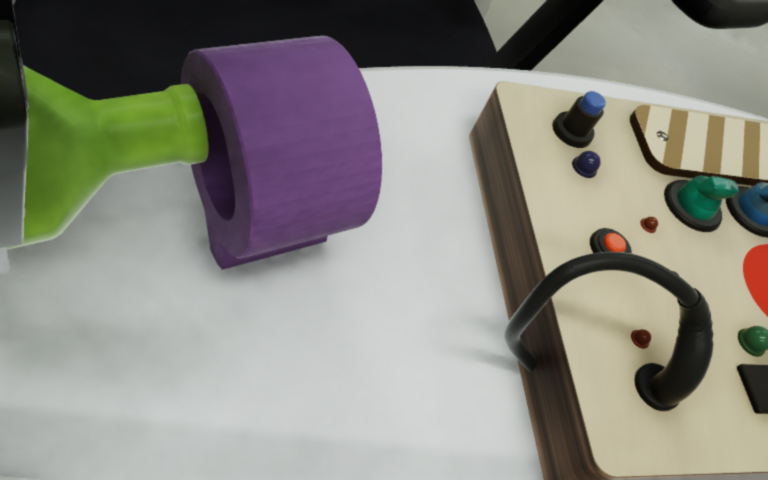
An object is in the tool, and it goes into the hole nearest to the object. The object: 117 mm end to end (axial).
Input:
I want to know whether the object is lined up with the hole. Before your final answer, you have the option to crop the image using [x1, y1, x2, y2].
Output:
[0, 0, 370, 370]
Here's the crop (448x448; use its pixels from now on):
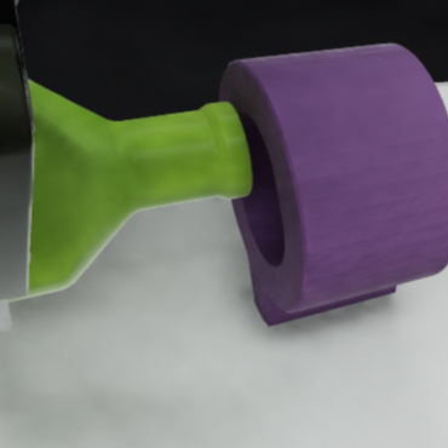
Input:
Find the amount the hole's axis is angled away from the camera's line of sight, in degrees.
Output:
76°
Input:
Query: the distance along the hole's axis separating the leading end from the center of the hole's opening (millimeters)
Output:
1.9 mm
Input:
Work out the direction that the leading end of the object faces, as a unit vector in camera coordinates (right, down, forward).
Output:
[0.86, -0.24, 0.44]
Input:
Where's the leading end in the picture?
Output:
(237, 149)
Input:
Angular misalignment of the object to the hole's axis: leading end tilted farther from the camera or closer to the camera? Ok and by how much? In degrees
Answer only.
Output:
closer, 1°
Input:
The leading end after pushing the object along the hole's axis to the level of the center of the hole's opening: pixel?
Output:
(246, 147)
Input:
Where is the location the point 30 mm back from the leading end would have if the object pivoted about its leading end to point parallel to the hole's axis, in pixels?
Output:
(93, 172)
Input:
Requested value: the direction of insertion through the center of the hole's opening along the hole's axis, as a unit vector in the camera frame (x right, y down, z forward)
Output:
[0.86, -0.24, 0.45]
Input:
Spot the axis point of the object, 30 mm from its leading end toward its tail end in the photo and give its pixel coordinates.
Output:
(93, 173)
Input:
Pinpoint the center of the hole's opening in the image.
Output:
(257, 191)
